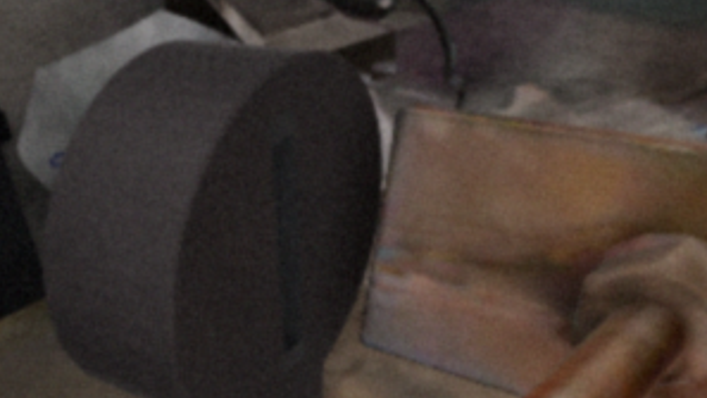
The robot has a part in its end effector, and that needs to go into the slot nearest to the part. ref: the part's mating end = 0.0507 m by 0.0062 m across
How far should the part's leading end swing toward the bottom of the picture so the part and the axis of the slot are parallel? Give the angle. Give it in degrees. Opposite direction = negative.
1

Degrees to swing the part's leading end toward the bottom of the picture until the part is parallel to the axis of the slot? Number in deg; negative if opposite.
1

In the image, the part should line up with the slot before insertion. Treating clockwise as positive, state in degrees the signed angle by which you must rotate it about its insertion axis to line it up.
-13°

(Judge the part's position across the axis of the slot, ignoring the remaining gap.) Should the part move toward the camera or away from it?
toward

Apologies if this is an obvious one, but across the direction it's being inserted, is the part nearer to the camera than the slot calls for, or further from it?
further

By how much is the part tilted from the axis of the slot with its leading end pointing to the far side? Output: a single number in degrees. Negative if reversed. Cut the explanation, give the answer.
-1
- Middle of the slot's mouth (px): [288, 249]
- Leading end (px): [382, 228]
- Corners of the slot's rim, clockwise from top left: [272, 146], [293, 131], [302, 338], [285, 355]
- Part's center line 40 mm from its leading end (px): [609, 282]
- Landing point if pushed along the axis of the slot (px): [303, 212]
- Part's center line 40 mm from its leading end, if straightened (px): [610, 277]
